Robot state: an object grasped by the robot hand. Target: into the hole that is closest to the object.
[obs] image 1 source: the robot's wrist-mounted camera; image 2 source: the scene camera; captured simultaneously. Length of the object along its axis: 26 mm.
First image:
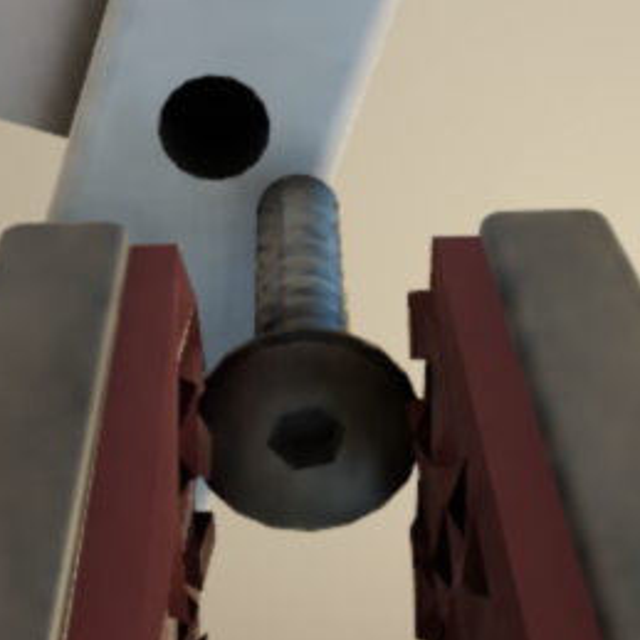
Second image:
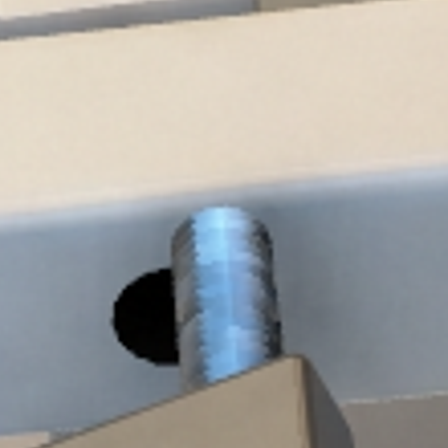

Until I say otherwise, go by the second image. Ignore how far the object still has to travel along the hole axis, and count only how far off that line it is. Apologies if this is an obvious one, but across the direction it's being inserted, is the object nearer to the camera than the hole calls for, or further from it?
nearer
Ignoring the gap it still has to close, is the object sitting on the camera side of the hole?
Yes
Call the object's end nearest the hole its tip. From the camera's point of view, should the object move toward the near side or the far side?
Toward the far side.
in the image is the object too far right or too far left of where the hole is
too far right
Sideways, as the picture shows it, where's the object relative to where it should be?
Too far right
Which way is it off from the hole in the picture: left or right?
Right
